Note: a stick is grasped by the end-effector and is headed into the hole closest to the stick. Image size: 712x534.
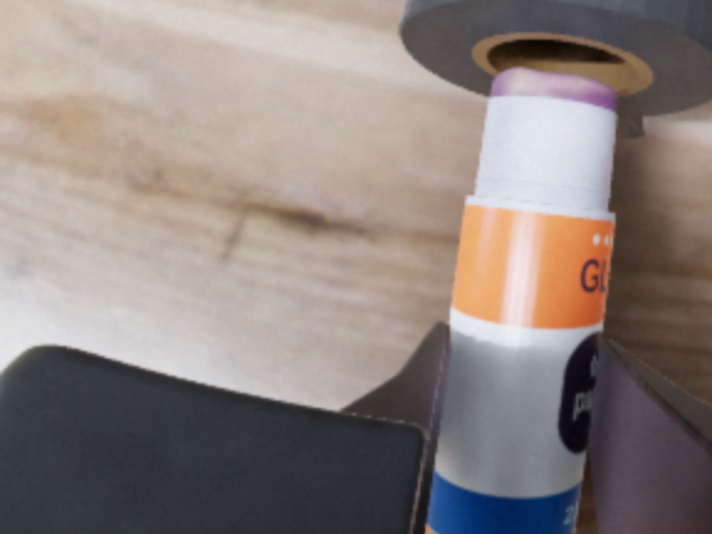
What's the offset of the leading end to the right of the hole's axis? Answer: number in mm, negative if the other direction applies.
-0.9
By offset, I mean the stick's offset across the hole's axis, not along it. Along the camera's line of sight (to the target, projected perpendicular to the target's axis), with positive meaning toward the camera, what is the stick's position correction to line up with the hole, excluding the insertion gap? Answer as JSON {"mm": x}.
{"mm": 3.7}
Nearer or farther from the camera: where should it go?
nearer
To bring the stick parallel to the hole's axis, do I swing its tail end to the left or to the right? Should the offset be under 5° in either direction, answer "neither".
neither
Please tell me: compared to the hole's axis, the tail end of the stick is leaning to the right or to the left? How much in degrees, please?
right, 2°
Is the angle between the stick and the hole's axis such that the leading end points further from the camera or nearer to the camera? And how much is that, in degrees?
nearer, 8°
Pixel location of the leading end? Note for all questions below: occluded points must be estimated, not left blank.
[555, 78]
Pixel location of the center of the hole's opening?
[562, 68]
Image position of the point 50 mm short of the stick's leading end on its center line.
[523, 343]
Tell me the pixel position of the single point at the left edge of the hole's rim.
[486, 57]
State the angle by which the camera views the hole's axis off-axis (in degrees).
71°
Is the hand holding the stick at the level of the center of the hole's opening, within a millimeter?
yes
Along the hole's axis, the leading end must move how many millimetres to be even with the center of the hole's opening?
1.0 mm
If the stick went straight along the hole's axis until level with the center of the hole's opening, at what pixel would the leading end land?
[556, 74]
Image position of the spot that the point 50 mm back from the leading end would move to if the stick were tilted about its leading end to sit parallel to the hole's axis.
[513, 345]
